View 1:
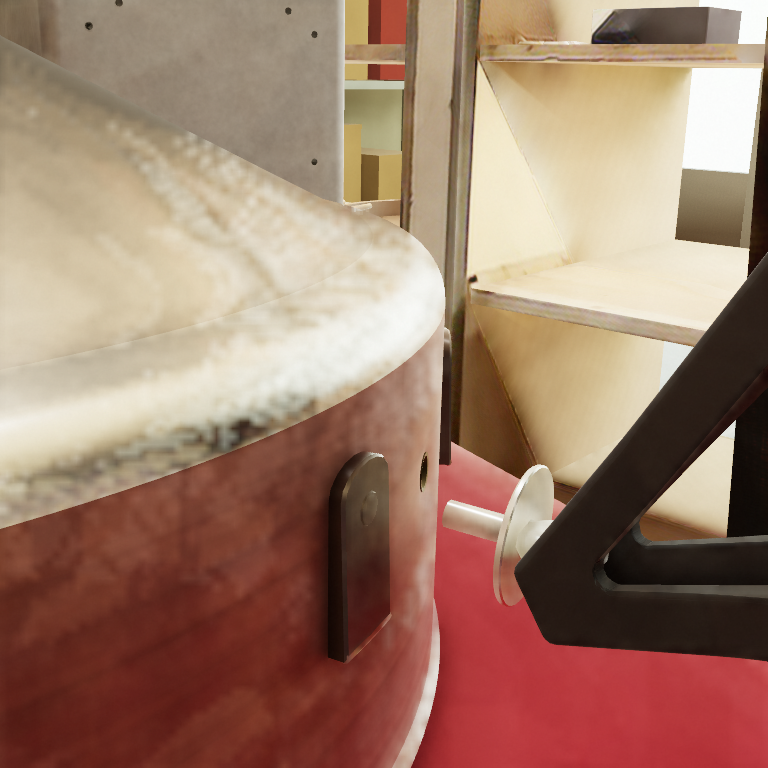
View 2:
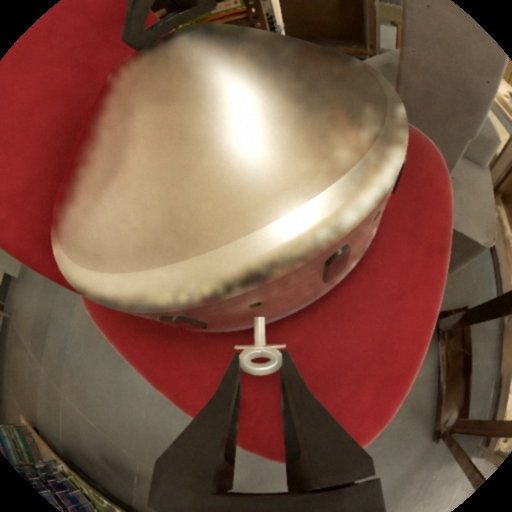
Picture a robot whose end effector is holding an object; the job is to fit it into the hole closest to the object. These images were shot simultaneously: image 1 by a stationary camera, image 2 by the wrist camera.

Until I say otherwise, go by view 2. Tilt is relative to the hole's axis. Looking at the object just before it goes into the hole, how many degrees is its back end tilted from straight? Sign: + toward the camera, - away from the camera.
-5°
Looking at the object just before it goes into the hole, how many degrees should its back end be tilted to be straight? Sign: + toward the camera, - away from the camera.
+5°
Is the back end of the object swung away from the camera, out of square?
Yes
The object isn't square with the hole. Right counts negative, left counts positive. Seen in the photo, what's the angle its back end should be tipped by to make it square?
-16°
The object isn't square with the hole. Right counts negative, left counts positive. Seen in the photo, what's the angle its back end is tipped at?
16°
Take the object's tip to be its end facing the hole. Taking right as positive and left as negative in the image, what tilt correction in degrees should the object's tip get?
-16°
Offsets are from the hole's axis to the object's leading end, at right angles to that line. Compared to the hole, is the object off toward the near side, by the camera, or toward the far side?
Toward the far side, 7.7 mm.
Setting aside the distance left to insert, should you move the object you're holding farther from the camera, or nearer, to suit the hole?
Nearer
